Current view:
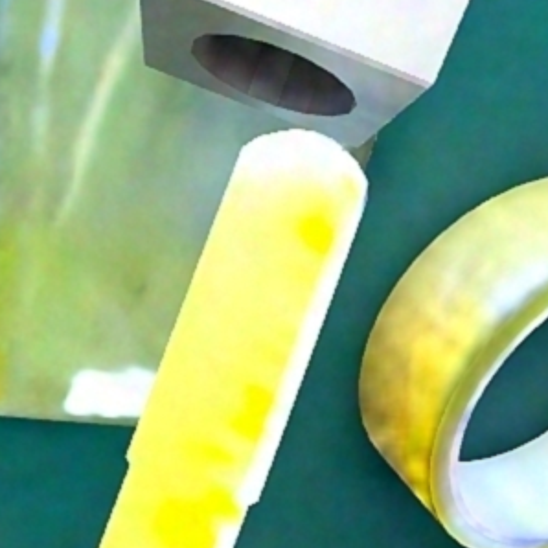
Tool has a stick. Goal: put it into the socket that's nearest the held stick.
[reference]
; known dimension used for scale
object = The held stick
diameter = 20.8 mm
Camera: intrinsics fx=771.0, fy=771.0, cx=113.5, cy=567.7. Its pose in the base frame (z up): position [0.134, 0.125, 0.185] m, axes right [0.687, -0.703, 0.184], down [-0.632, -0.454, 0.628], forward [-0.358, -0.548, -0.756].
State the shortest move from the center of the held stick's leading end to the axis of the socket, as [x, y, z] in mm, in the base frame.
[-4.1, 7.9, -3.9]
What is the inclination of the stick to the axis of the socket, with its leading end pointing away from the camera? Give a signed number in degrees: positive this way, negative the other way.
+21.6
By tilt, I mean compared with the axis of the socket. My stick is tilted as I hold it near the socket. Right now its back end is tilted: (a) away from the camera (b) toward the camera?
b
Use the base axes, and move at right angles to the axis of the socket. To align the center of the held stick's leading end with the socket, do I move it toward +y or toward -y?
+y
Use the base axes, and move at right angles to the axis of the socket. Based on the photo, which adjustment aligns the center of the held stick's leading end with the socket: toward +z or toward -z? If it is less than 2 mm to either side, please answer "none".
-z
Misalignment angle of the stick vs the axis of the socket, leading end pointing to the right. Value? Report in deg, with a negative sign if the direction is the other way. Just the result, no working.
-0.2
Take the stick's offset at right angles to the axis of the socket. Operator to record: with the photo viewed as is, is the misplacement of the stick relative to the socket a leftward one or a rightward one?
Rightward
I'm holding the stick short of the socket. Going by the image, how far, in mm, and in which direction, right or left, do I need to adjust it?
10 mm, left
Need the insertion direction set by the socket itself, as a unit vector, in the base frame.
[0.90, 0.34, -0.26]
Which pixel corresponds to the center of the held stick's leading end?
[307, 163]
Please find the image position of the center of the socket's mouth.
[272, 77]
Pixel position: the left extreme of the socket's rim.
[189, 47]
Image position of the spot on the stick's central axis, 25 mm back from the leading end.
[253, 309]
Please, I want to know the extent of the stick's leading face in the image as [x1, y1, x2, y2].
[253, 121, 364, 199]
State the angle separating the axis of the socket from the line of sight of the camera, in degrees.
74.5
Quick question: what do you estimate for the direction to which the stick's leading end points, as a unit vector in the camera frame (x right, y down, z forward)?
[0.35, -0.94, 0.06]
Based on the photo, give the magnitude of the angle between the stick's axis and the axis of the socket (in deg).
21.6
